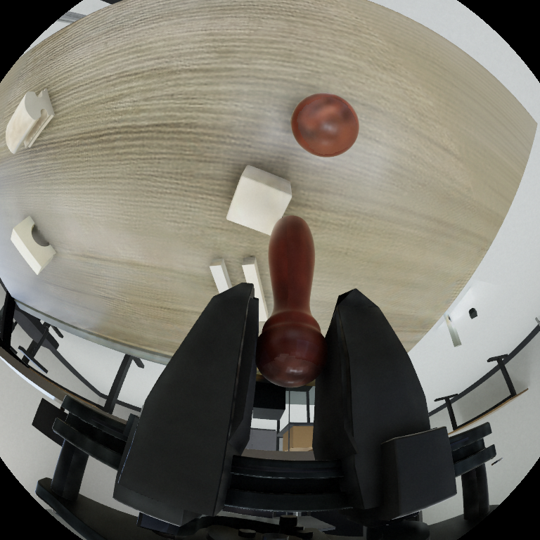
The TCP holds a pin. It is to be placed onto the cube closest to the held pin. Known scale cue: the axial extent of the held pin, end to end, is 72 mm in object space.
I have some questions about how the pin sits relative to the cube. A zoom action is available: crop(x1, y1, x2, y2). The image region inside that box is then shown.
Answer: crop(170, 130, 400, 360)
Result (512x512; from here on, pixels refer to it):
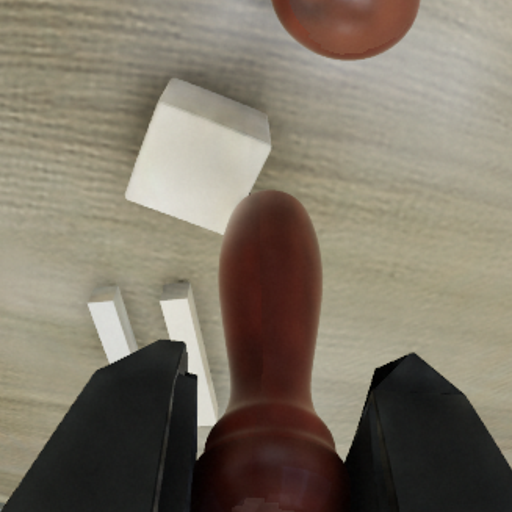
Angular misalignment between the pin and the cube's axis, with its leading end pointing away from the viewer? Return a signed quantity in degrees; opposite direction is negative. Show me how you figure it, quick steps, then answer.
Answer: If it were straight, the pin would be seen about 29° from end-on
It's seen about 27° from end-on
Its rear end leans 29 - 27 = 2° toward the viewer, so its leading end points away from the viewer
Answer: 2
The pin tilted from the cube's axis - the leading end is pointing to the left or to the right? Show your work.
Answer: Leading end at [269, 225]
50 mm back along its center line: [270, 405]
If it were straight, that would be at [280, 412]
The difference has a component of 11.3 px to the left
At about 7.65 px/mm, that's 11.3 / 7.65 = 1.5 mm
Its rear end leans asin(1.5 / 50) = 2° that way, so its leading end points to the right
Answer: Right
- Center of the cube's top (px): [194, 173]
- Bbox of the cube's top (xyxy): [122, 101, 273, 238]
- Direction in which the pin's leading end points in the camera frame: [0.07, -0.60, 0.80]
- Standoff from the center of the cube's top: 24.1 mm
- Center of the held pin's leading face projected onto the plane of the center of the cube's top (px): [266, 179]
